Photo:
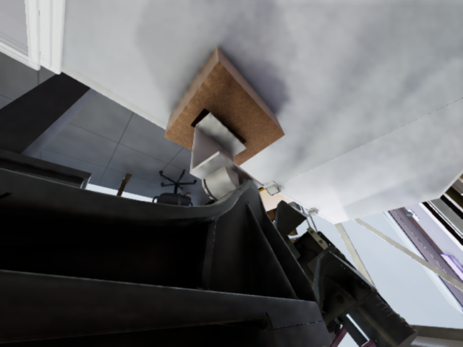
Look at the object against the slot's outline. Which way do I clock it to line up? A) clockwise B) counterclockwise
B

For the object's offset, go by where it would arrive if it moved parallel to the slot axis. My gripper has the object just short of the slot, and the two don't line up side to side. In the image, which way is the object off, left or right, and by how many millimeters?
Right, 2.0 mm

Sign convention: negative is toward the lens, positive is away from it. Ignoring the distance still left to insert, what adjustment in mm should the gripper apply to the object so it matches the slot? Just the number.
-2.1
